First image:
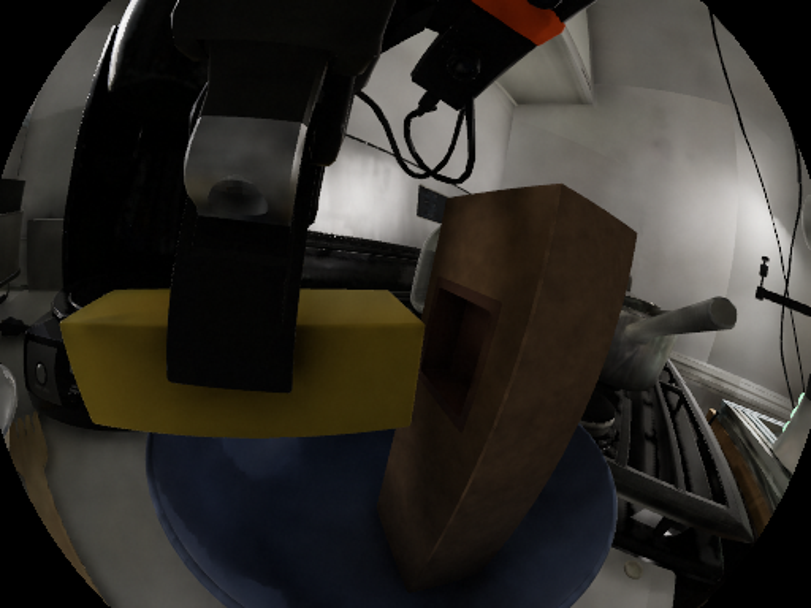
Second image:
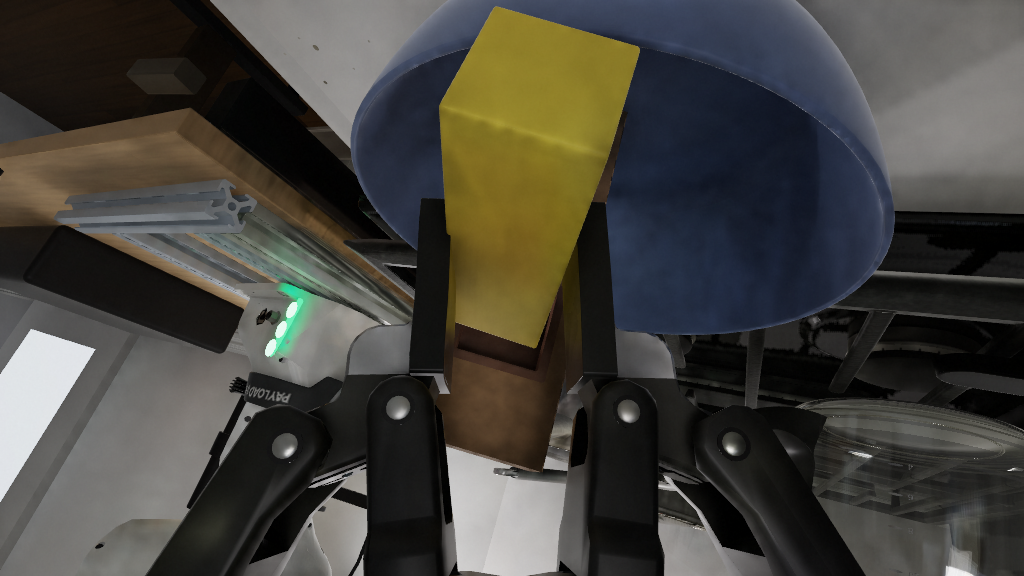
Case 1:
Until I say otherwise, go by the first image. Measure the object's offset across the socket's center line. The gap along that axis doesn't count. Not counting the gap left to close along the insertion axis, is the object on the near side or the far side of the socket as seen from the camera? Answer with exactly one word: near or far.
near
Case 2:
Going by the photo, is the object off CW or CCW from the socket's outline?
It's off 3° CW.
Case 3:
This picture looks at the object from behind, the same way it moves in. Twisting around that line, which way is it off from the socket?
Clockwise.
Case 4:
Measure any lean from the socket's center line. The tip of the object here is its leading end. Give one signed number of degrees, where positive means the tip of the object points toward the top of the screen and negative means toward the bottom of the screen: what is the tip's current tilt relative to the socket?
7
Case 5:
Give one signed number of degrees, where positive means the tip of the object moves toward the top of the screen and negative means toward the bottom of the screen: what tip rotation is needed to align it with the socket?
-7
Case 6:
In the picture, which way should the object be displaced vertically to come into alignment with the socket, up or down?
Up
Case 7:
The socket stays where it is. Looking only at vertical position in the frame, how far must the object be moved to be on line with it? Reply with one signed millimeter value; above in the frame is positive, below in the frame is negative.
+3 mm
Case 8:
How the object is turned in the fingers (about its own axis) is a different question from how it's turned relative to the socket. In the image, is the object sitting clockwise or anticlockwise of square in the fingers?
clockwise
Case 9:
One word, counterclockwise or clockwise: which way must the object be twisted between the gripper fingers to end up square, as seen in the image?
counterclockwise
